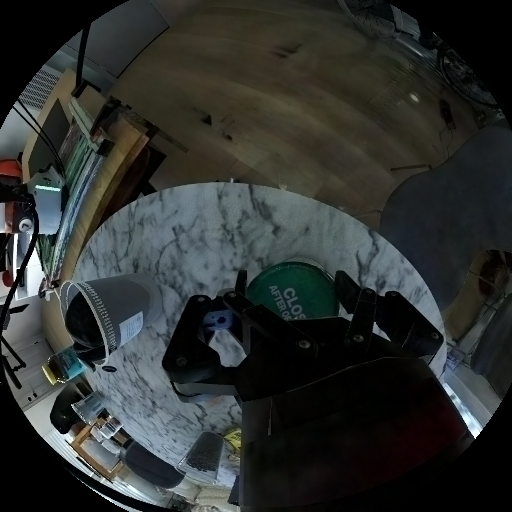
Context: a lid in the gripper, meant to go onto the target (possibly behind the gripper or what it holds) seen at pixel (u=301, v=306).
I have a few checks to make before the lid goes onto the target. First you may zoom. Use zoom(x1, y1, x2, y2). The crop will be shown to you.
zoom(210, 200, 380, 370)
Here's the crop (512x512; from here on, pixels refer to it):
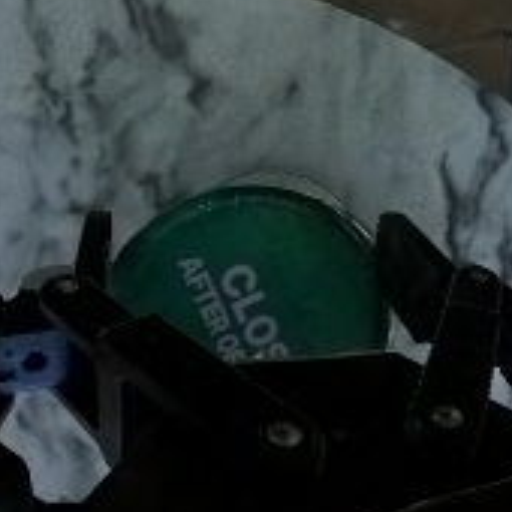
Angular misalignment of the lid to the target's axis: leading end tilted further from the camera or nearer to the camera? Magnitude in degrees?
2° further
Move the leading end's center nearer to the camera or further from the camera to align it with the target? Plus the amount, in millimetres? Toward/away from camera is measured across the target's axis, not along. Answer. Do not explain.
5.7 mm further
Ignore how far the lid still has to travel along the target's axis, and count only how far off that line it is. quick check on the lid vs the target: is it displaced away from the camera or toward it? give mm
toward the camera, 5.7 mm
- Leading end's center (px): x=243, y=332
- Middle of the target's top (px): x=276, y=320
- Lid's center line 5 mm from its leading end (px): x=246, y=337
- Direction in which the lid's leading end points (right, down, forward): [-0.01, -0.06, 1.00]
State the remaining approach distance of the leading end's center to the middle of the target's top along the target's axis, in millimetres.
Unclear from this far: roughly 16 to 37 mm. A closer look would help.
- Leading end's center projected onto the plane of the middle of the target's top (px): x=244, y=306
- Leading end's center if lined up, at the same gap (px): x=279, y=347
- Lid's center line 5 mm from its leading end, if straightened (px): x=243, y=338
